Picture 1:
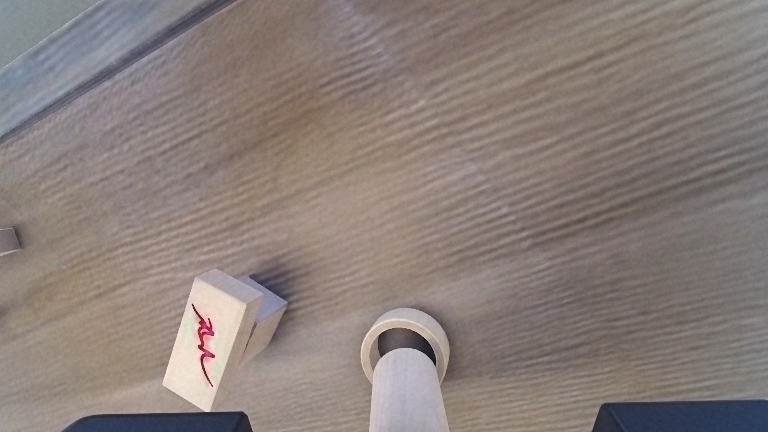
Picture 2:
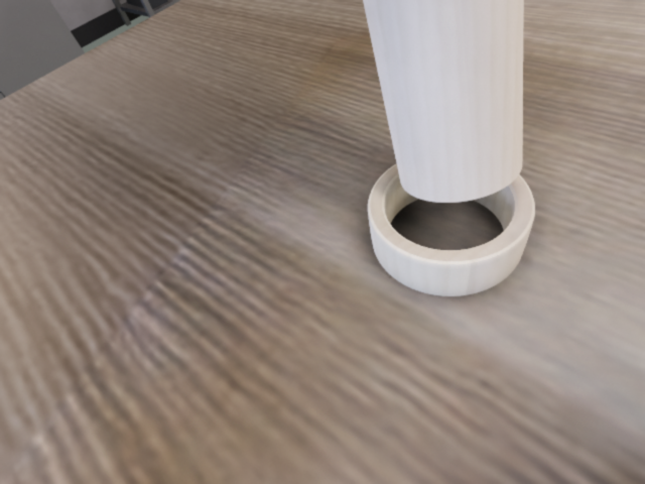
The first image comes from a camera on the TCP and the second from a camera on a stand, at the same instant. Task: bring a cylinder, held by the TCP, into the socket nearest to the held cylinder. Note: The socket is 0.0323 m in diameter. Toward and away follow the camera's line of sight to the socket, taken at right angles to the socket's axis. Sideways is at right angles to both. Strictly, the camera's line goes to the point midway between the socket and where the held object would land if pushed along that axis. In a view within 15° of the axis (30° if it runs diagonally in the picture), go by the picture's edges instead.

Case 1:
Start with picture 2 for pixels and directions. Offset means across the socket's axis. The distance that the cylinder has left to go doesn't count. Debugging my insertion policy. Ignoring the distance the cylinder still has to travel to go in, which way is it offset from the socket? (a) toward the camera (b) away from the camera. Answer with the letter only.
b
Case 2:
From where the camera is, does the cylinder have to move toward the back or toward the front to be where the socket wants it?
front
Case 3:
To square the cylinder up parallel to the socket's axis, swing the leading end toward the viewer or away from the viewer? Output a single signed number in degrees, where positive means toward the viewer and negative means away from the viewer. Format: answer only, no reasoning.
-11
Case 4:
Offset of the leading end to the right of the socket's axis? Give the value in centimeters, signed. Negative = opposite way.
0.21
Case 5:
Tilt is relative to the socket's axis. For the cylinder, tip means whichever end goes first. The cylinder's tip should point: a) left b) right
a
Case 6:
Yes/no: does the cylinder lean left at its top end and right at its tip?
yes
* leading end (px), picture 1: (405, 377)
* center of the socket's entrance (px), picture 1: (401, 360)
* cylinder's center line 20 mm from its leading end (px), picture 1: (406, 403)
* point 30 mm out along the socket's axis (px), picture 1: (385, 395)
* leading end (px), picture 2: (457, 169)
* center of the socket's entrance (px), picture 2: (446, 199)
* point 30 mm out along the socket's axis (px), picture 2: (454, 97)
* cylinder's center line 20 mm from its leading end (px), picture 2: (450, 94)
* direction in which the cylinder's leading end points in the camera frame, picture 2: [0.29, 0.76, 0.58]
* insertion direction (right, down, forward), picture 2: [0.19, 0.62, 0.76]
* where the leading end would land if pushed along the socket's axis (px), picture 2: (456, 184)
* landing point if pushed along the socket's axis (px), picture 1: (407, 372)
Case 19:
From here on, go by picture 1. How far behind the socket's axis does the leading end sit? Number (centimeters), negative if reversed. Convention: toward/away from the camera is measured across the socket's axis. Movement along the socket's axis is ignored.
0.40
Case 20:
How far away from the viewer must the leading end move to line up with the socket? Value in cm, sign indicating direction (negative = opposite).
-0.40
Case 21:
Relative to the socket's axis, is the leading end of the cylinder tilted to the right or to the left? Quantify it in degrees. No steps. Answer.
left, 13 deg
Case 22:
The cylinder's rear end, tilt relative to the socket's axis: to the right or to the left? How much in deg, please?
right, 13 deg
